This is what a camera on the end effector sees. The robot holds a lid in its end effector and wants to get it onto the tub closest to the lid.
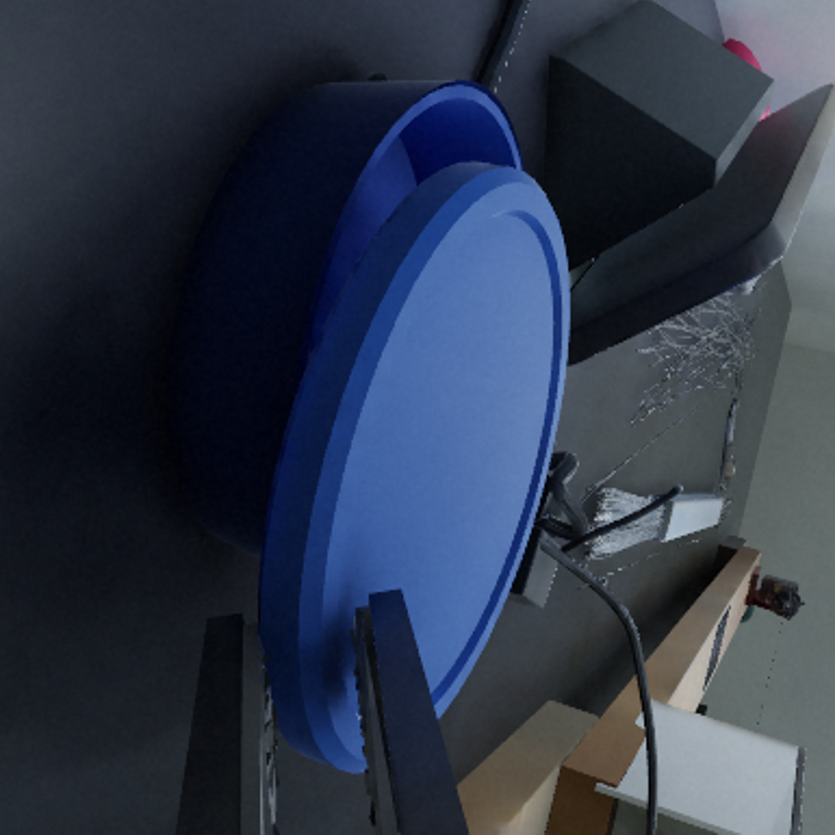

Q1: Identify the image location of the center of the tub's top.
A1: [434, 344]
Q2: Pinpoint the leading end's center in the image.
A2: [426, 456]
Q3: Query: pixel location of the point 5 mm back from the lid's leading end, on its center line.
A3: [452, 463]
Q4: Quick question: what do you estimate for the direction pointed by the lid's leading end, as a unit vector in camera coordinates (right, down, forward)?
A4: [-0.93, -0.22, 0.28]
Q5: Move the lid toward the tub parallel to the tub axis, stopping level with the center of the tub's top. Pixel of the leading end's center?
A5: [388, 446]
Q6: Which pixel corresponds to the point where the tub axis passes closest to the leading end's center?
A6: [470, 352]
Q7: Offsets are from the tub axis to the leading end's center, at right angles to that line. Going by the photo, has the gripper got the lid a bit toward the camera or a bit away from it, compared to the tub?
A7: A bit toward the camera, 8.3 mm.
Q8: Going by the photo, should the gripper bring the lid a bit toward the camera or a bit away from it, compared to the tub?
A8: A bit away from the camera, 8.3 mm.
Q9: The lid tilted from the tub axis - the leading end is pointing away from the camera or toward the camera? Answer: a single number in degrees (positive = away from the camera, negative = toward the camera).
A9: 0
